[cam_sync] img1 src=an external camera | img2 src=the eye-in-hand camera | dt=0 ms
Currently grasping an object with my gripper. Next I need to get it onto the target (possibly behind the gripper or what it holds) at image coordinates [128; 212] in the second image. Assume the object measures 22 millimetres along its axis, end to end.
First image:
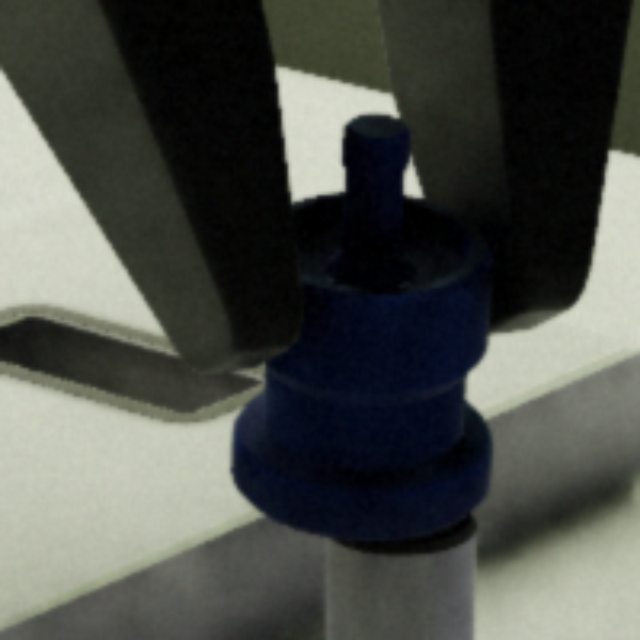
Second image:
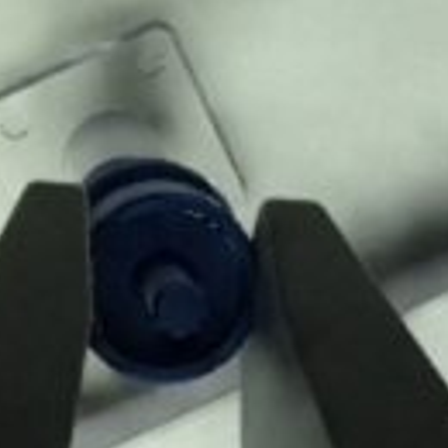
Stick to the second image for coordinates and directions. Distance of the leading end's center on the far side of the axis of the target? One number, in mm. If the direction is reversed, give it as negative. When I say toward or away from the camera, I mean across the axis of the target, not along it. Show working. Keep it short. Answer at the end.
The second image: leading end at (144, 252), target at (128, 212)
The first image: leading end at (360, 481), target at (400, 518)
Let g be the gap along the axis, d the offset away from the second image's camera, and s the offset to the right in the second image
s ≈ 0.4 mm
In the second image it looks 3.2 mm out along the axis: 0.3 g + 0.95 d = 3.2
In the first image it looks 2.0 mm out along the axis: 0.93 g + 0.27 d - 0.24 s = 2.0
Solving: g = 1.4 mm, d = 2.9 mm
So: 2.9
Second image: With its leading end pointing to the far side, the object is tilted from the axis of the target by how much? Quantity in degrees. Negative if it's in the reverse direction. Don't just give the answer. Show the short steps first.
If it were straight, the object would be seen about 19° from end-on
It's seen about 11° from end-on
Its back end leans 19 - 11 = 8° to the near side, so its leading end points to the far side
So: 8
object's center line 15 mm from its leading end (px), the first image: (371, 238)
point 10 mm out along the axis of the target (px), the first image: (400, 347)
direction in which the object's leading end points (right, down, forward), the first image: [-0.07, 0.87, 0.49]
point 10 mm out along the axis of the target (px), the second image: (139, 253)
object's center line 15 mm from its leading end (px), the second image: (168, 289)
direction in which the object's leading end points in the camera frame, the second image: [-0.10, -0.01, 0.99]
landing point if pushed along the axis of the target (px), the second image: (143, 246)
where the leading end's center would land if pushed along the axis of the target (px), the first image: (360, 505)
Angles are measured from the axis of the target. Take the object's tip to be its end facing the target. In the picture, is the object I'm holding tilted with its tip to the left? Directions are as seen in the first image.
Yes
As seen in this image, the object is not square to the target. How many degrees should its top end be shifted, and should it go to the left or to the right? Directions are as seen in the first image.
3 degrees, to the left
